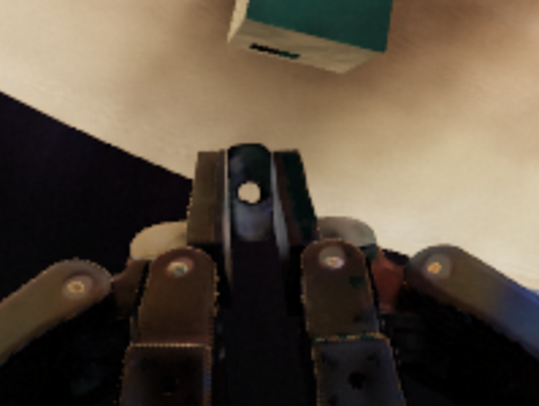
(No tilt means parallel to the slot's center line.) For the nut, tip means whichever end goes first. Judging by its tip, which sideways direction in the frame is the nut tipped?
Left
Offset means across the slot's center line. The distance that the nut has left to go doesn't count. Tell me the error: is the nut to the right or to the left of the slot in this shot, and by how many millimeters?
To the left, 2.3 millimeters
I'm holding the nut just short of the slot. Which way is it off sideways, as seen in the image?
Left.
